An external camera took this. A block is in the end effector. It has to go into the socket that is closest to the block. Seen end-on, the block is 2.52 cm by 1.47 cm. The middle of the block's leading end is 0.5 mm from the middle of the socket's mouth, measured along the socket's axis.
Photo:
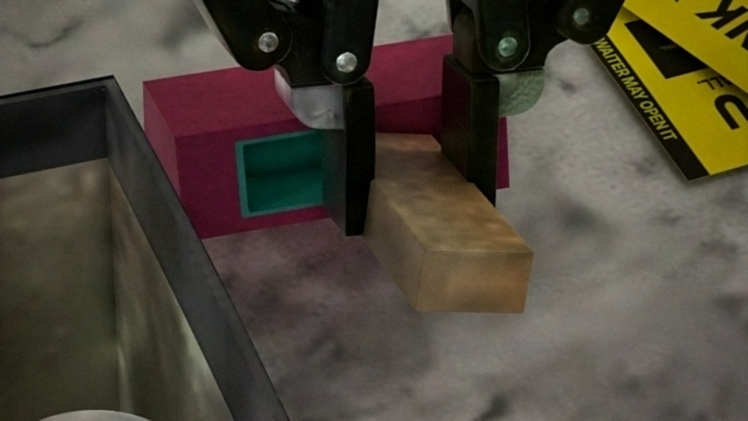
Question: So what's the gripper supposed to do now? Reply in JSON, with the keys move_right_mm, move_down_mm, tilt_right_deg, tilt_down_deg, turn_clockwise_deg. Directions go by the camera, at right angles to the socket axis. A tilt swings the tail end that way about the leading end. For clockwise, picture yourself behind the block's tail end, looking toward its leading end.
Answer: {"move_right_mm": -19.1, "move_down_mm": 0.7, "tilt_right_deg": 0, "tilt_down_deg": -1, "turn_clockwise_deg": -12}
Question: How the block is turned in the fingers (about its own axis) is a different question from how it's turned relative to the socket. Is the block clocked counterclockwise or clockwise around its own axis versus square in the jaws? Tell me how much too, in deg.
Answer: Clockwise, 8 degrees
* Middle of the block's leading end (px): (378, 160)
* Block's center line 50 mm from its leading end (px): (440, 237)
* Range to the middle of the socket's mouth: 57.3 cm
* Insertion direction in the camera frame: [-0.27, -0.36, 0.89]
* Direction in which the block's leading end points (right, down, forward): [-0.27, -0.37, 0.89]
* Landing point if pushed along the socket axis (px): (378, 159)
